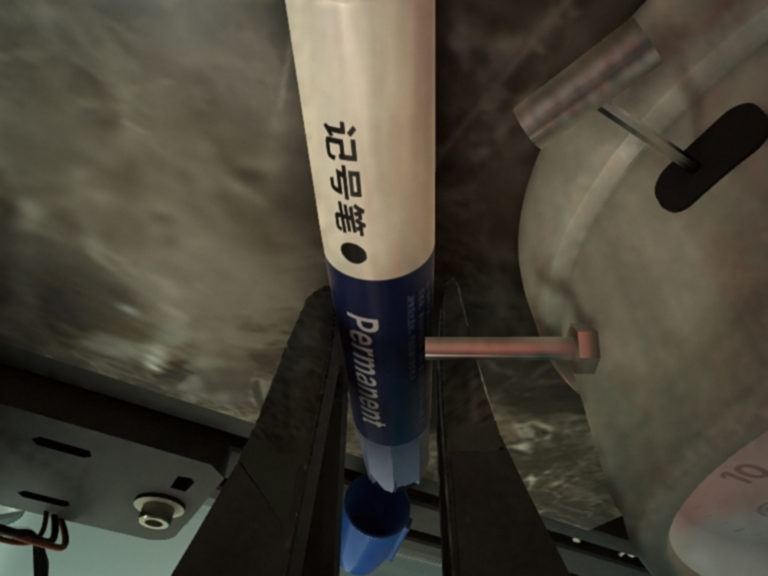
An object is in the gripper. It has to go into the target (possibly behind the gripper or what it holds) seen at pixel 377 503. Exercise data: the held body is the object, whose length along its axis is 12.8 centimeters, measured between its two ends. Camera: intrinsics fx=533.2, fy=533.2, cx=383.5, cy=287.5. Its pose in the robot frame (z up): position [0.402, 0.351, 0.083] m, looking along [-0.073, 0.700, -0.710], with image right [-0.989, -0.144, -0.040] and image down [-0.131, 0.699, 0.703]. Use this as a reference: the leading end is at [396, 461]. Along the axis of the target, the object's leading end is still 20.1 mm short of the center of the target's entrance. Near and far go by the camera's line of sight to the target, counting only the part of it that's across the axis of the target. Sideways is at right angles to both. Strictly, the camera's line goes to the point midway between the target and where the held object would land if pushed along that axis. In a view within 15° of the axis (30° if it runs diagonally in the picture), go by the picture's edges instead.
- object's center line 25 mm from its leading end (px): [392, 415]
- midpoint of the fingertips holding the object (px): [385, 299]
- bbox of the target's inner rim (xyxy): [346, 474, 408, 535]
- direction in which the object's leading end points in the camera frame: [0.05, 0.70, 0.72]
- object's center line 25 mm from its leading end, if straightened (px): [416, 412]
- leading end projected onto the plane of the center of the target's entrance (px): [382, 494]
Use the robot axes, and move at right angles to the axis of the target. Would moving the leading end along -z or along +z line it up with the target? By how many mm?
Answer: 3.1 mm +z
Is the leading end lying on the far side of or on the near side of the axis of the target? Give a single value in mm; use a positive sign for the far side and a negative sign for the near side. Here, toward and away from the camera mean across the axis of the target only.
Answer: +3.4
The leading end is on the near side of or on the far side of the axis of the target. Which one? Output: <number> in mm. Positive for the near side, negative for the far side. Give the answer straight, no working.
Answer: -3.4
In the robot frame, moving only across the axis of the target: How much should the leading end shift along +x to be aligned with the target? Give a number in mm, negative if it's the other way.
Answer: +1.3
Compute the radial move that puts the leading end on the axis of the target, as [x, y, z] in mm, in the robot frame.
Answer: [1.3, -0.2, 3.1]
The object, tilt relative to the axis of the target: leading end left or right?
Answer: right
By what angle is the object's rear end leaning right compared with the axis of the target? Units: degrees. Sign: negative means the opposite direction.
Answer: -12
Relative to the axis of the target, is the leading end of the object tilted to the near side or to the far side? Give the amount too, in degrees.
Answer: 8 degrees to the far side
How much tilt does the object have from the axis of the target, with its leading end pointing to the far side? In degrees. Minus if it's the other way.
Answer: +8
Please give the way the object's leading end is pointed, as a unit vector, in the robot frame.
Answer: [-0.19, 0.98, -0.02]
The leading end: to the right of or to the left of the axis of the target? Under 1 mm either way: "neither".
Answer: neither
